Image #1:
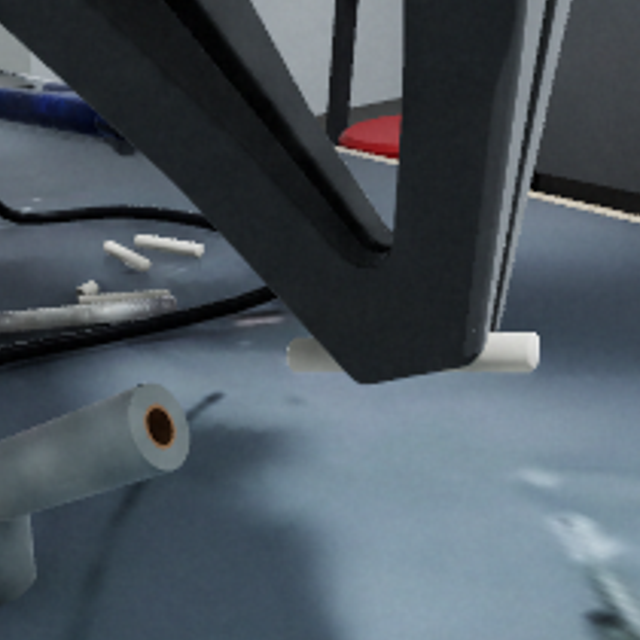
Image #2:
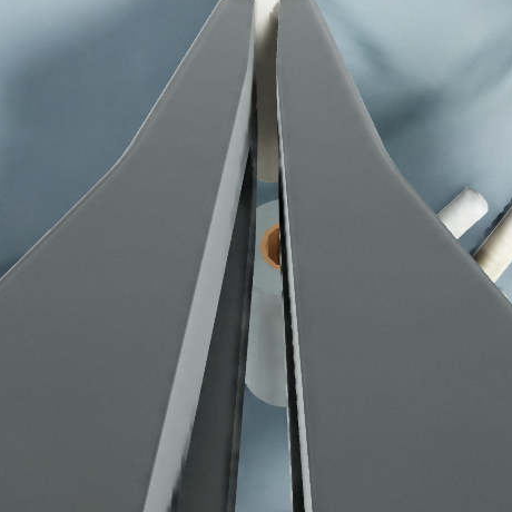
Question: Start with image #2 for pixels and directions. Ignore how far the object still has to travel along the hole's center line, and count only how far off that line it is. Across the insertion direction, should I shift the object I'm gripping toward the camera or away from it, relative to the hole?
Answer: I should shift it away from the camera.
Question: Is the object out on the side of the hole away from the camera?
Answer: No
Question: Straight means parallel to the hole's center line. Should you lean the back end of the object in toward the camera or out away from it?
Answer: toward
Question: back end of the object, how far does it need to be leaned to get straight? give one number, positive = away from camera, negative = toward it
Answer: -20°
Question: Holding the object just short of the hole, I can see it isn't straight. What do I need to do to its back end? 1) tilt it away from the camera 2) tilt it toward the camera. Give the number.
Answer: 2
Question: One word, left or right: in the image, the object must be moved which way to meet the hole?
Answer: right
